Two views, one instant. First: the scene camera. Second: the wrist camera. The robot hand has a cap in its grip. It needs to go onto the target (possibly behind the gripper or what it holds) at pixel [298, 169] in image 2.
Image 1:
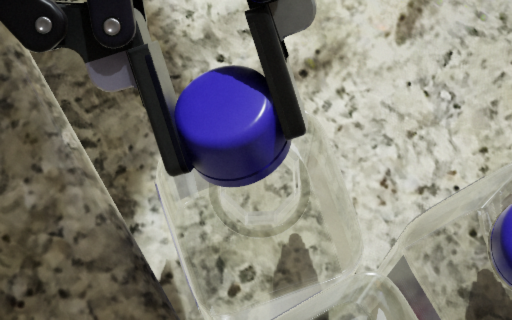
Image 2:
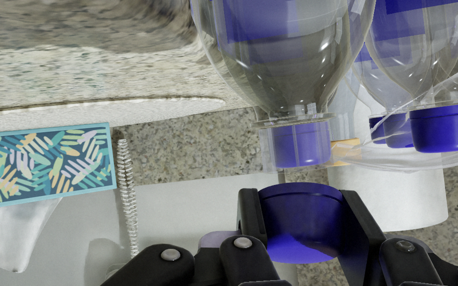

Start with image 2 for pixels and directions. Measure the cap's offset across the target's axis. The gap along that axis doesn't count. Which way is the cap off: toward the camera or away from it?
Toward the camera, 9.3 mm.

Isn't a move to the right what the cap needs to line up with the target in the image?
Yes

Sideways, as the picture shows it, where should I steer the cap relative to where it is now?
Further right

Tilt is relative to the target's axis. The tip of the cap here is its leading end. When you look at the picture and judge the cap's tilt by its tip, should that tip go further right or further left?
The tip should go further left.

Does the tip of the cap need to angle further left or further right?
Further left

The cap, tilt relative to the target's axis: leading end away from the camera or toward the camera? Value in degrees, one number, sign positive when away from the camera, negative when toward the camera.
28

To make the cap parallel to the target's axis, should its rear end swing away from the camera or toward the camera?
away
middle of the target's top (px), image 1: (259, 176)
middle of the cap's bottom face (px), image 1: (240, 143)
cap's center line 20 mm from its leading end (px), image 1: (221, 102)
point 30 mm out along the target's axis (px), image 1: (259, 154)
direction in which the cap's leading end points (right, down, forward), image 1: [0.26, 0.57, 0.78]
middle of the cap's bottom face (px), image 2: (297, 198)
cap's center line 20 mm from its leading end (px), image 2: (299, 255)
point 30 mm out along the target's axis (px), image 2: (308, 250)
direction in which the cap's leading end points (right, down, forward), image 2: [0.02, -0.89, 0.45]
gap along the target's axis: 9.4 mm
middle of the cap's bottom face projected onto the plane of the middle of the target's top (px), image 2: (294, 171)
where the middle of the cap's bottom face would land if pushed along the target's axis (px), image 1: (241, 150)
